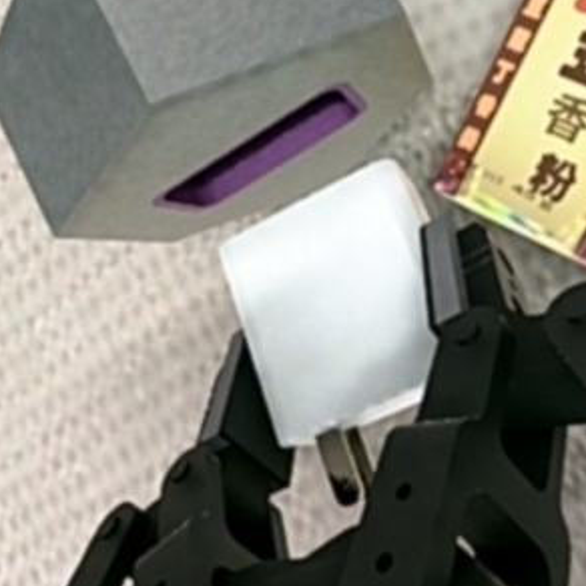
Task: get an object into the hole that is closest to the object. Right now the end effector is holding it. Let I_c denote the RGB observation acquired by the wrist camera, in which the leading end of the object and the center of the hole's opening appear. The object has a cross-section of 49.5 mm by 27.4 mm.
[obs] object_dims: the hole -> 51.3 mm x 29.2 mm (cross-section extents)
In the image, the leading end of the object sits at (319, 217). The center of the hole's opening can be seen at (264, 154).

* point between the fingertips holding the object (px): (357, 310)
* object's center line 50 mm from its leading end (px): (391, 403)
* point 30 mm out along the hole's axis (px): (319, 256)
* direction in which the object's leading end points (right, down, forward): [-0.34, -0.87, 0.36]
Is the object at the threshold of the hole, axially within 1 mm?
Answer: no
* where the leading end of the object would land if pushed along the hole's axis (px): (282, 148)
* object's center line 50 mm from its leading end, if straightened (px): (413, 393)
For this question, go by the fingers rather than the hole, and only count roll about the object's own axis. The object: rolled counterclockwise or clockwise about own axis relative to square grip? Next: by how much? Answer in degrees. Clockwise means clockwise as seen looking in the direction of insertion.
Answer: clockwise, 10°
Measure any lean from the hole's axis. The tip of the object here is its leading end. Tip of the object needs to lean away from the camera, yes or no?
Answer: No
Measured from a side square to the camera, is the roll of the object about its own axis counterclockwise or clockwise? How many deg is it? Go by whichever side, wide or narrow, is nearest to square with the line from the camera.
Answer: counterclockwise, 14°
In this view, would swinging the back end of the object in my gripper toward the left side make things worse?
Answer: Yes
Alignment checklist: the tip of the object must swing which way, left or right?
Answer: left
